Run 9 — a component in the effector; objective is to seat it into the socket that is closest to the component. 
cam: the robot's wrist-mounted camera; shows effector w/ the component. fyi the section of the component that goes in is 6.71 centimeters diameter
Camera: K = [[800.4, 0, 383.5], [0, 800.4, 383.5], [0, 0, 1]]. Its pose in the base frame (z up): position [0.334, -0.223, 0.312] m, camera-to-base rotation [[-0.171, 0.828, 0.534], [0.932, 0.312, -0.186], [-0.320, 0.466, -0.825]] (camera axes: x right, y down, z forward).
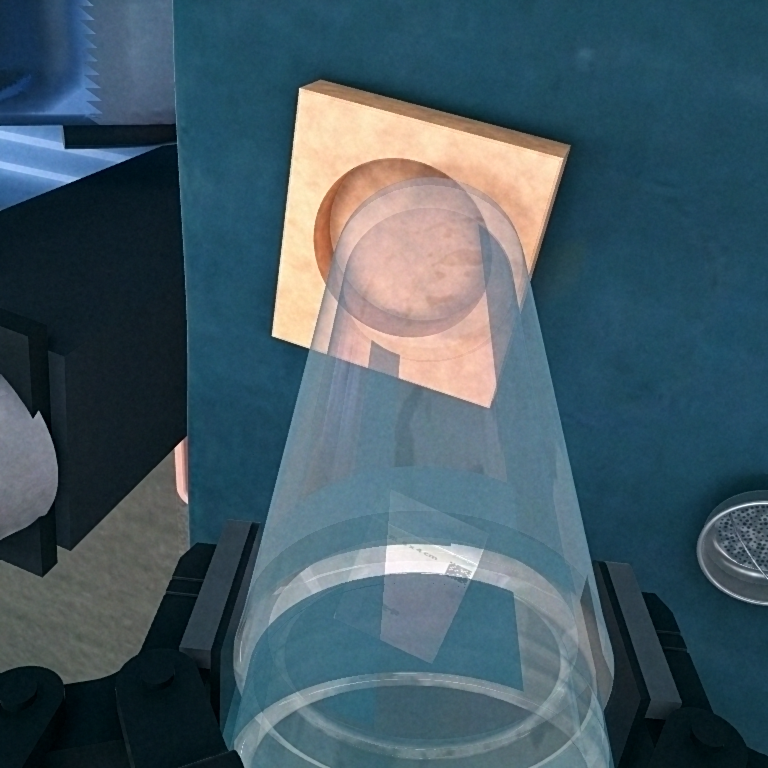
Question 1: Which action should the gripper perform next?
Tilt the component's back end 16° left and 4° up in the image, pivoting on its leading end. Move the component 14.2 mm left. Then slide it straight in.
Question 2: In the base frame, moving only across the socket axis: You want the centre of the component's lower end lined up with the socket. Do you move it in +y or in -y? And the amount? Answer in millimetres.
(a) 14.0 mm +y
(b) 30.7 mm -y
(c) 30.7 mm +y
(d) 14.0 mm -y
d
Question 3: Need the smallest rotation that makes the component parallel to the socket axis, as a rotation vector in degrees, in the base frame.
[16, -1, 0]
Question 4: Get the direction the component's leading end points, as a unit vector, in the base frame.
[-0.02, -0.28, -0.96]
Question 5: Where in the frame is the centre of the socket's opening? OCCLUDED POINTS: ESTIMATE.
(399, 252)
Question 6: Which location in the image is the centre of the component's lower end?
(428, 267)
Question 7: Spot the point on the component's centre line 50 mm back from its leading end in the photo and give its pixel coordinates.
(426, 338)
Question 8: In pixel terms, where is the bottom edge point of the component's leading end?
(425, 347)
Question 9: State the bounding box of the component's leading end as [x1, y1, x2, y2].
[335, 176, 522, 347]
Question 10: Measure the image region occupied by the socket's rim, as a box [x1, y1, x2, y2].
[313, 157, 491, 337]
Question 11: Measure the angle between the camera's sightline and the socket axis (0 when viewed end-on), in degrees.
26°
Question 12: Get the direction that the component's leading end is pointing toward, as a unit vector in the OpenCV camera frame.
[0.05, -0.55, 0.83]
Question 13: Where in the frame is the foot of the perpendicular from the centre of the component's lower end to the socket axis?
(390, 262)
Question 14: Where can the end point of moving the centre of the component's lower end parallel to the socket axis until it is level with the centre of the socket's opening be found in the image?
(436, 256)
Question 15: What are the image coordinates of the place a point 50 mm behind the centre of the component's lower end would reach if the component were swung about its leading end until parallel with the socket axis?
(383, 324)
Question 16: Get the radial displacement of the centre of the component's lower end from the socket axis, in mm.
14.2 mm
